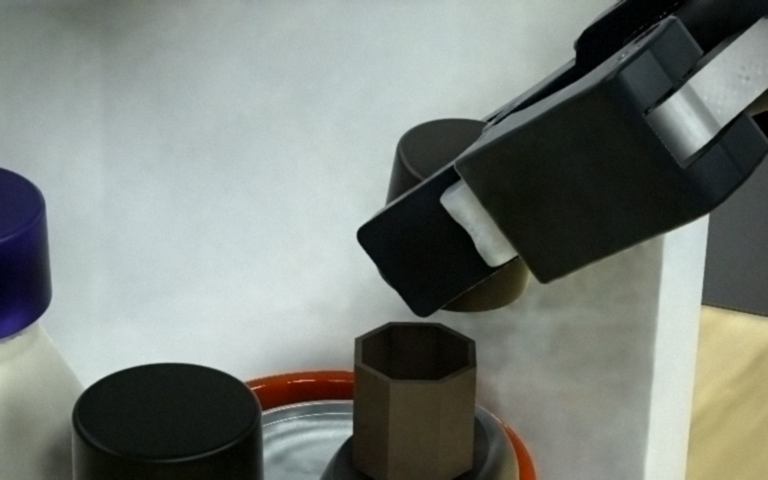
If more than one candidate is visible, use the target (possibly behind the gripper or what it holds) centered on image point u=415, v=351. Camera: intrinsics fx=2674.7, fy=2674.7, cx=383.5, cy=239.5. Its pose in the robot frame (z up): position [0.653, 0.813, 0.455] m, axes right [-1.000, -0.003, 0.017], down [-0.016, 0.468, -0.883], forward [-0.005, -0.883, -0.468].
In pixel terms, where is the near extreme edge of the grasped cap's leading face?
[450, 312]

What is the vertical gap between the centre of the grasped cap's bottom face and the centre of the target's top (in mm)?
11.1 mm

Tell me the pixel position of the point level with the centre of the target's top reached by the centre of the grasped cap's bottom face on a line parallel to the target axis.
[449, 319]

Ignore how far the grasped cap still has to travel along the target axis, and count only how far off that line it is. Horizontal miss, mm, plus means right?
6.6 mm

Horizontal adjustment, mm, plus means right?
-6.6 mm

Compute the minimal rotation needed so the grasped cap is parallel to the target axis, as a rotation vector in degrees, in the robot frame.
[4, 7, 0]

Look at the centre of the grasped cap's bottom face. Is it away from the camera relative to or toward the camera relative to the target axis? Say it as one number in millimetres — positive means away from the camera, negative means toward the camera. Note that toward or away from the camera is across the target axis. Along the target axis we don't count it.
12.9

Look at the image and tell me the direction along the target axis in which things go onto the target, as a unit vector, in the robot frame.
[0.00, 0.00, -1.00]

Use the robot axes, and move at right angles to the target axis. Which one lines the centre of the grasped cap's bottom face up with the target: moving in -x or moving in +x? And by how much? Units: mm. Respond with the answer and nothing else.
+x, 6.9 mm

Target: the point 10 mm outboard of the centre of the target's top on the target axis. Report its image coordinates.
[416, 306]

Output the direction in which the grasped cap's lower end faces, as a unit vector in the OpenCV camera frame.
[-0.13, 0.84, 0.52]

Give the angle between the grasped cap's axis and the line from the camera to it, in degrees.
58°

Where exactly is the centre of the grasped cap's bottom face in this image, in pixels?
[451, 270]

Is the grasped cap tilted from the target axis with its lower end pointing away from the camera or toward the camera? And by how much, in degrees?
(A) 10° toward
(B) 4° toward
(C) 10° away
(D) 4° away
D

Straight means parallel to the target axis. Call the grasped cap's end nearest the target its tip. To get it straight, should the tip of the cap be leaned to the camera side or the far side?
Lean it 4° to the camera side.

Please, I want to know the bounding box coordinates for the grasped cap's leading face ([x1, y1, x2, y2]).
[375, 229, 527, 313]

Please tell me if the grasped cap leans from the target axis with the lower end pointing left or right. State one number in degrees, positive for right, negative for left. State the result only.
-7
